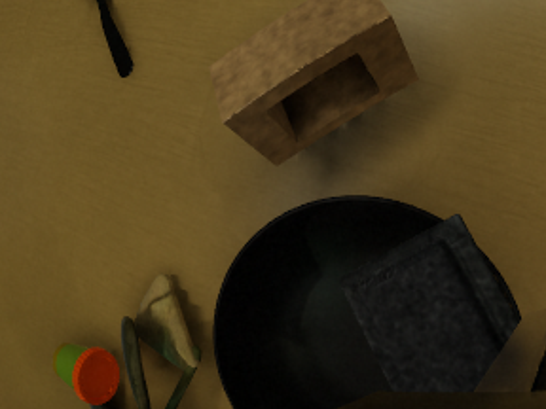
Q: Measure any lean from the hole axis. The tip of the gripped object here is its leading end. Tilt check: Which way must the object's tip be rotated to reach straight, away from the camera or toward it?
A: The tip must be rotated 7° away from the camera.
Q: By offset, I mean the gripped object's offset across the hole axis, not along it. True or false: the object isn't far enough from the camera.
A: True
